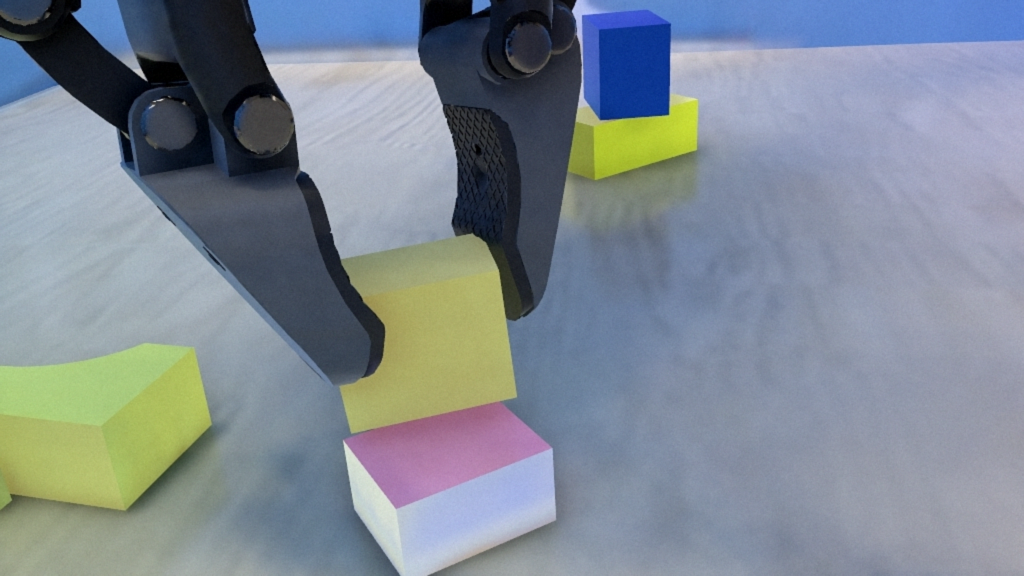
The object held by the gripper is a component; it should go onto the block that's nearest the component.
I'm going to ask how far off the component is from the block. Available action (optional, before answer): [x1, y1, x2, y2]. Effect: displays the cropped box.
[270, 156, 690, 576]
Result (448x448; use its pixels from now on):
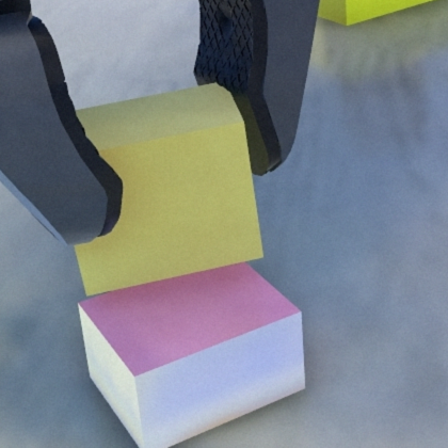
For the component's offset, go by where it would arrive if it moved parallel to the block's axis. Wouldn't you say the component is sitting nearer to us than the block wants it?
No
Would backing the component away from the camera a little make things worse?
Yes
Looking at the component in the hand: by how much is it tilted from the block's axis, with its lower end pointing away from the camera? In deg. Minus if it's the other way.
3
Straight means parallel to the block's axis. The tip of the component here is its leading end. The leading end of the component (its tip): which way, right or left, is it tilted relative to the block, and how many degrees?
Right, 4°
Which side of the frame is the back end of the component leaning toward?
Left
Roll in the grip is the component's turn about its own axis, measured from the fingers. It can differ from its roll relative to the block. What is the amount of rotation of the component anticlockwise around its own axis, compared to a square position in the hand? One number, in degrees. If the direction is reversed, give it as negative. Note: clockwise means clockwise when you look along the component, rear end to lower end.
-18
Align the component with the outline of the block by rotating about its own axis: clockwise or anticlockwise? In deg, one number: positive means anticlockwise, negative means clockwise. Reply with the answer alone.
18
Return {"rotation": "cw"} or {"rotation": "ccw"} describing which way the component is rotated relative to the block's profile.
{"rotation": "cw"}
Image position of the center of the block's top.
(187, 306)
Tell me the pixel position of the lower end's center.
(169, 250)
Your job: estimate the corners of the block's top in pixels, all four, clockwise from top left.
(76, 302), (231, 249), (302, 311), (133, 377)
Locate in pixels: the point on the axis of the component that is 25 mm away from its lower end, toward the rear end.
(145, 123)
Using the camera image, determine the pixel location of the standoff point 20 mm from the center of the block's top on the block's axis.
(176, 200)
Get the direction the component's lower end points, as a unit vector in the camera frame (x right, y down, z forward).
[0.12, 0.88, 0.46]
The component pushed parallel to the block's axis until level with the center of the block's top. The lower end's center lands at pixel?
(171, 267)
